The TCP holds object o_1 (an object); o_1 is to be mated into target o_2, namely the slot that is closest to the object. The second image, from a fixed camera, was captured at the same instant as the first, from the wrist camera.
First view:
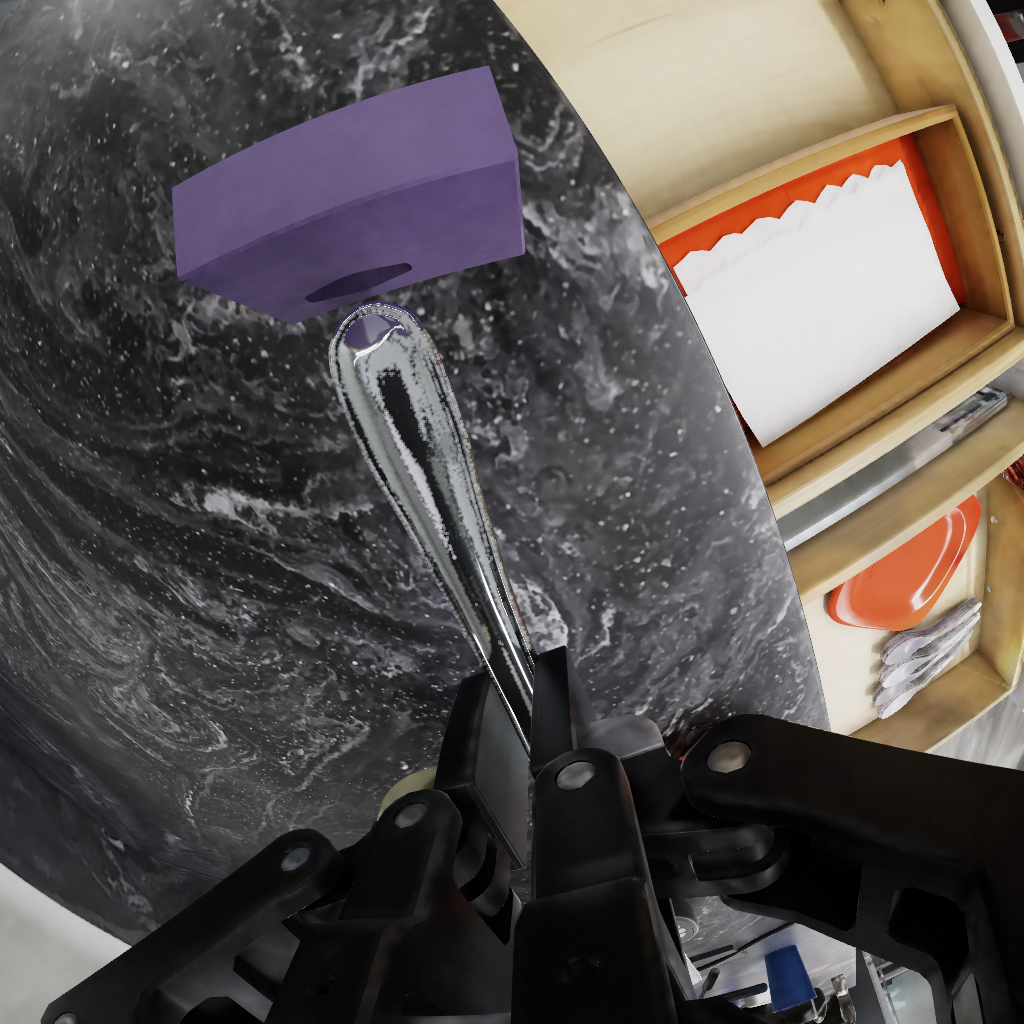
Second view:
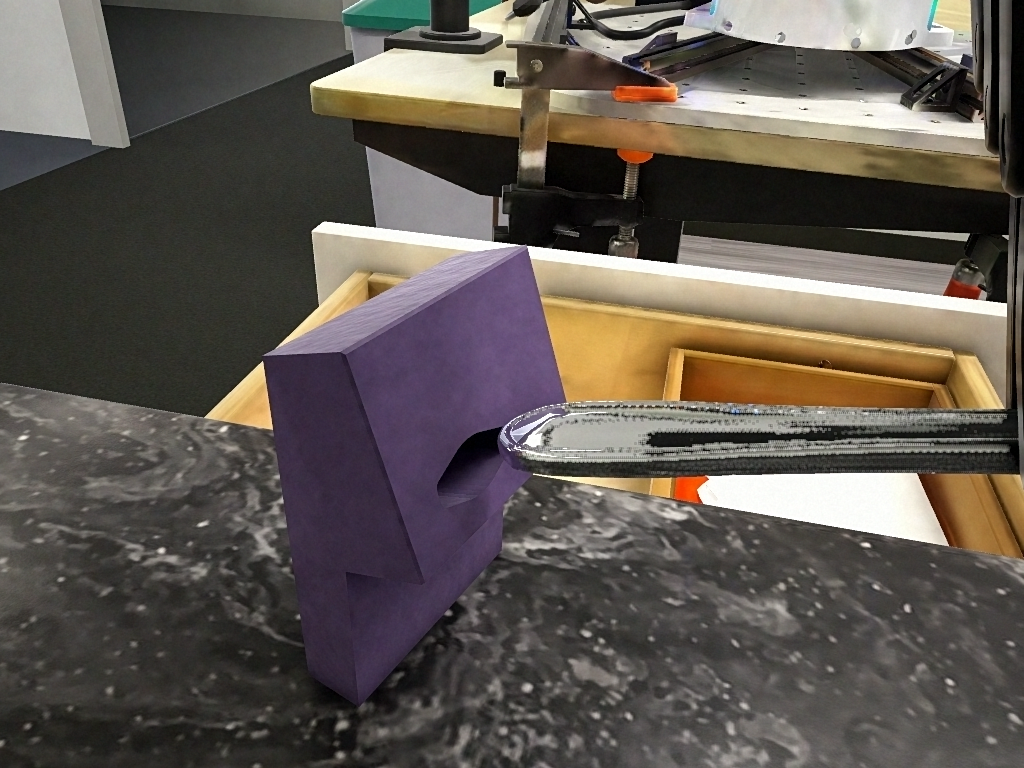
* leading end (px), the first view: (360, 306)
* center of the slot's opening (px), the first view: (357, 282)
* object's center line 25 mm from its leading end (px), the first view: (409, 429)
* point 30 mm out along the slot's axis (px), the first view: (389, 427)
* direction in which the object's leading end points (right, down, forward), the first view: [-0.38, -0.91, -0.16]
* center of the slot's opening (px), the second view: (475, 465)
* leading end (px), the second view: (502, 436)
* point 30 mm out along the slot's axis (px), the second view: (627, 474)
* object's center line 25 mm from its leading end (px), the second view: (642, 434)
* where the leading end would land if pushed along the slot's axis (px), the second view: (470, 435)
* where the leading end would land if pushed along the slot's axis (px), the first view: (353, 273)

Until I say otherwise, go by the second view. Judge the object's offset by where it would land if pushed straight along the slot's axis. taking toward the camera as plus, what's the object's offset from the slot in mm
+1.8 mm

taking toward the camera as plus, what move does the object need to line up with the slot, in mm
-1.8 mm

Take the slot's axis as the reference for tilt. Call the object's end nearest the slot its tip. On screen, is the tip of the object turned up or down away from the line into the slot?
down

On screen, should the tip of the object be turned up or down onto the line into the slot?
up

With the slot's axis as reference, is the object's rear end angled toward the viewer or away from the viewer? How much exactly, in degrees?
8° away

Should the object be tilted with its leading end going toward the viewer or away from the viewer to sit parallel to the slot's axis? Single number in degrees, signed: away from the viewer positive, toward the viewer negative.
8

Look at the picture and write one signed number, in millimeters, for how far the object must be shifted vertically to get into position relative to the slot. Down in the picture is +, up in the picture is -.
+5.3 mm
